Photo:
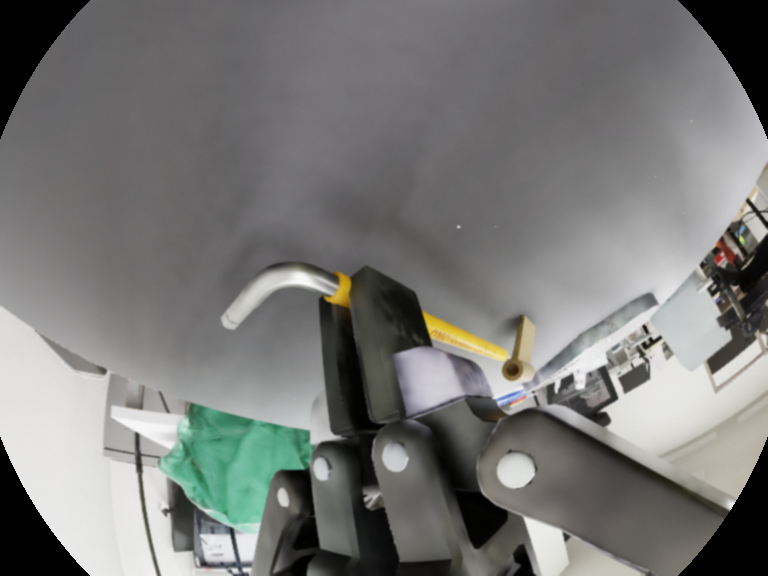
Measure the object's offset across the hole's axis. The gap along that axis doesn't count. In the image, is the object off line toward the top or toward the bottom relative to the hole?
Toward the top
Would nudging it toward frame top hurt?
Yes
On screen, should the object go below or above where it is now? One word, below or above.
below
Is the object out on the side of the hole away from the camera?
Yes
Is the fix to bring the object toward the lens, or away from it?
Toward the lens, 3.2 mm.
